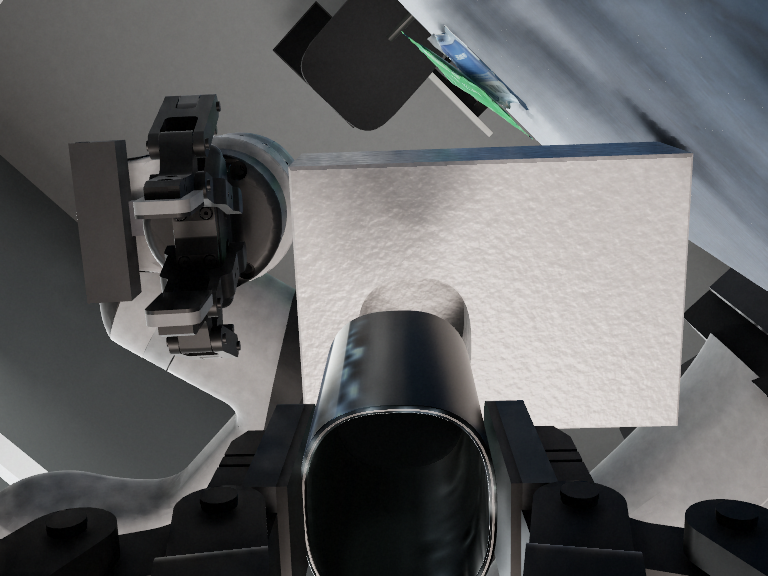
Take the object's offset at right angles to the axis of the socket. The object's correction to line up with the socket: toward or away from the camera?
Away
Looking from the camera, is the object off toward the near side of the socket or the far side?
Near side
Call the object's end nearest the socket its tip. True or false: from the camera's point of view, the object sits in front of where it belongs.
True
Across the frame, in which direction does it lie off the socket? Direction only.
left
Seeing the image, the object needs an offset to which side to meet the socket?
The right
